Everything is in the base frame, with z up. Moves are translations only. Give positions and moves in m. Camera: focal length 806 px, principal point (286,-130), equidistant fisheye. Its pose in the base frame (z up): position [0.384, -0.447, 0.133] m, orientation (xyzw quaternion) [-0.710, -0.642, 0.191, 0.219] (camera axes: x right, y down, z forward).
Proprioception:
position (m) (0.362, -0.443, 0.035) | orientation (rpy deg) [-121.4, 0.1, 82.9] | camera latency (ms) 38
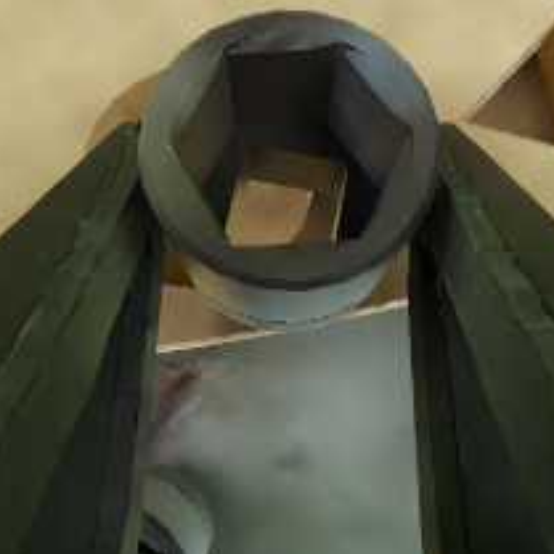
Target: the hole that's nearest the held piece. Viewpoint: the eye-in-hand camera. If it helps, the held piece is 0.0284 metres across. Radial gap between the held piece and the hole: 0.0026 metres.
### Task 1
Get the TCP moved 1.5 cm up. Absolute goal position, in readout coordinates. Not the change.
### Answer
(0.362, -0.443, 0.050)
